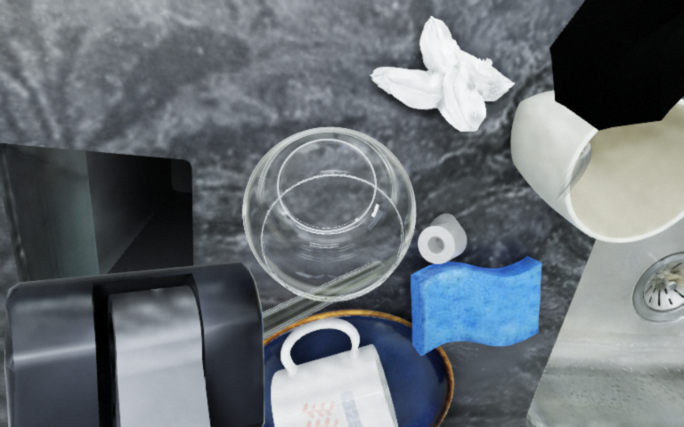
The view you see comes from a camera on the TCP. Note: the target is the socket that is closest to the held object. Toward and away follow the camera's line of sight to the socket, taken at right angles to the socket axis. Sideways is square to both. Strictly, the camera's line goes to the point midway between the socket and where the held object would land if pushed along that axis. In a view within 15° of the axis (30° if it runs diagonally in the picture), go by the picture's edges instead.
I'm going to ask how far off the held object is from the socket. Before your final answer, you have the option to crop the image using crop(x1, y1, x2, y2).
crop(330, 210, 470, 350)
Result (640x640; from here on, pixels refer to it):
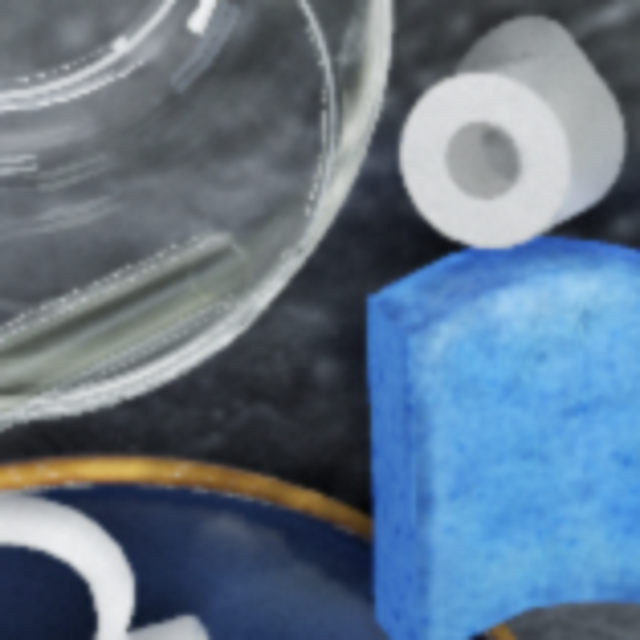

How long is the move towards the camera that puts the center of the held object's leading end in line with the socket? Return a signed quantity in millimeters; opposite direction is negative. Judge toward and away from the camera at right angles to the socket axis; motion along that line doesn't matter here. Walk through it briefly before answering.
Leading end at (220,268), socket at (482,160)
Gap along the axis ≈ 94.4 mm
Pushed straight in, it lands at (473,163)
Its miss has a component of 10.1 px away from the camera
Scale that way ≈ 5.45 px/mm
Offset = 10.1 / 5.45 = 1.9 mm
Final answer: 1.9

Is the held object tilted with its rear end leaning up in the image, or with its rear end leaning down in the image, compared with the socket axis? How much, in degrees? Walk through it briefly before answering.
Leading end at (220,268)
50 mm back along its center line: (20,367)
If it were straight, that would be at (16,352)
The difference has a component of 15.5 px down in the image
At about 8.96 px/mm, that's 15.5 / 8.96 = 1.7 mm
Its rear end leans asin(1.7 / 50) = 2° that way, so its leading end points up in the image
Final answer: 2° down
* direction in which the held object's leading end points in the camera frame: [0.52, -0.12, 0.85]
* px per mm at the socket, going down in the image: 5.9
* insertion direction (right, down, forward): [0.53, -0.09, 0.84]
